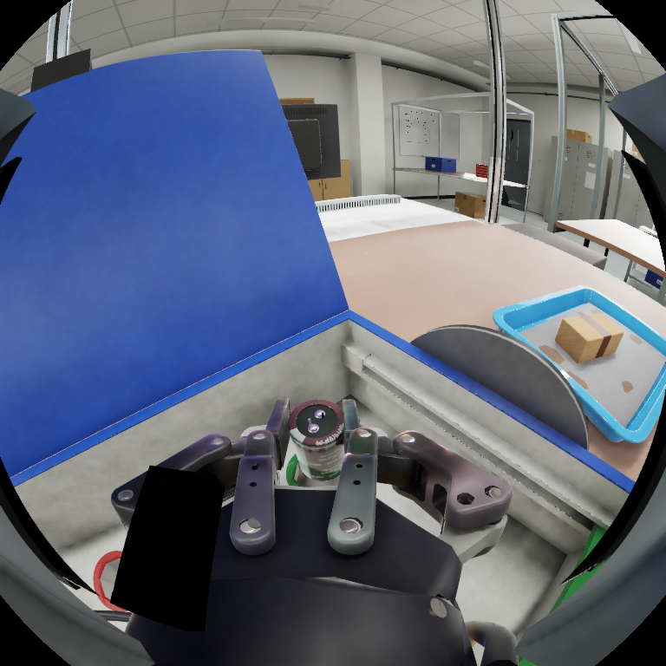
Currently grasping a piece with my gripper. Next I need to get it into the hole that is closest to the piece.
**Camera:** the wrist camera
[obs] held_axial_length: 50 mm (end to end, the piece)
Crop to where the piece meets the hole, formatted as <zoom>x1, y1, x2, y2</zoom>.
<zoom>260, 390, 400, 530</zoom>
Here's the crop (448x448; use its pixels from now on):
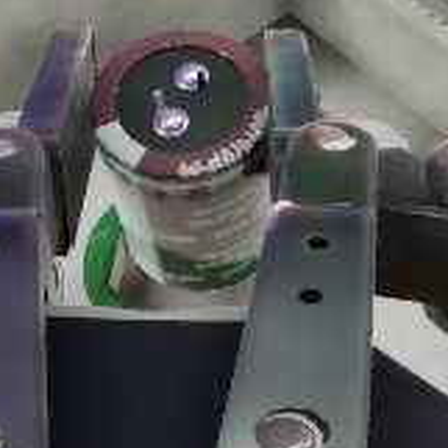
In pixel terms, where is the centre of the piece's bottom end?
(202, 227)
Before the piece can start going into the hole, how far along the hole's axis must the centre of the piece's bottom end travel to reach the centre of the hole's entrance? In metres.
0.0064 m
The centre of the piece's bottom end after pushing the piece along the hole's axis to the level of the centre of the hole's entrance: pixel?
(204, 242)
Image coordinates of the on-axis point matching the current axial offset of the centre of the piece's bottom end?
(186, 245)
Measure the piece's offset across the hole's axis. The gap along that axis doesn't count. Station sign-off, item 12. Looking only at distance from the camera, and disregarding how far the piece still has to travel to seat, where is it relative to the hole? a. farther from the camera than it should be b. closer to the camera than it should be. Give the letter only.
a
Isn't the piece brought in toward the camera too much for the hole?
No
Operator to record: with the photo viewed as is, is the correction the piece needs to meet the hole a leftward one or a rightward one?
Leftward
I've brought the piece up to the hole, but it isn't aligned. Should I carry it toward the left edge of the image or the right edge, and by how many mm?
The left edge, 3.8 mm
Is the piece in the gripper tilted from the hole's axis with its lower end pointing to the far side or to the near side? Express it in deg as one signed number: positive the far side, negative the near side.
+2.2
